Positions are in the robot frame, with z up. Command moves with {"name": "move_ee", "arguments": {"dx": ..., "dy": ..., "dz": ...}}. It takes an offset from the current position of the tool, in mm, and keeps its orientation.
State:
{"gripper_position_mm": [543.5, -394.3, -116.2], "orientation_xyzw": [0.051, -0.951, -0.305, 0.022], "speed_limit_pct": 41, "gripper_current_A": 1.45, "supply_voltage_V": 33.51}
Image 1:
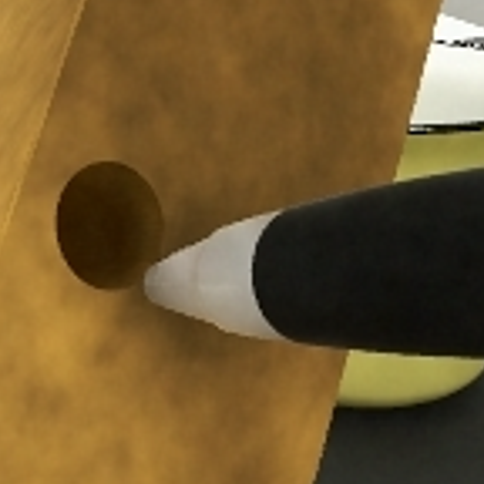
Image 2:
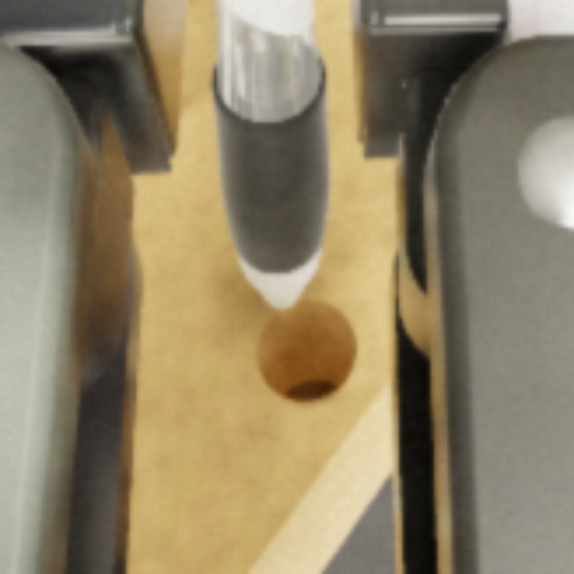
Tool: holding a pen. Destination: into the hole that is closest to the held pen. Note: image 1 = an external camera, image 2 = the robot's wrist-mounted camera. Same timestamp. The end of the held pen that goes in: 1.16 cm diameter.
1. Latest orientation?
[0.051, -0.951, -0.305, 0.022]
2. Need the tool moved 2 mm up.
{"name": "move_ee", "arguments": {"dx": 0.0, "dy": 0.0, "dz": 2.0}}
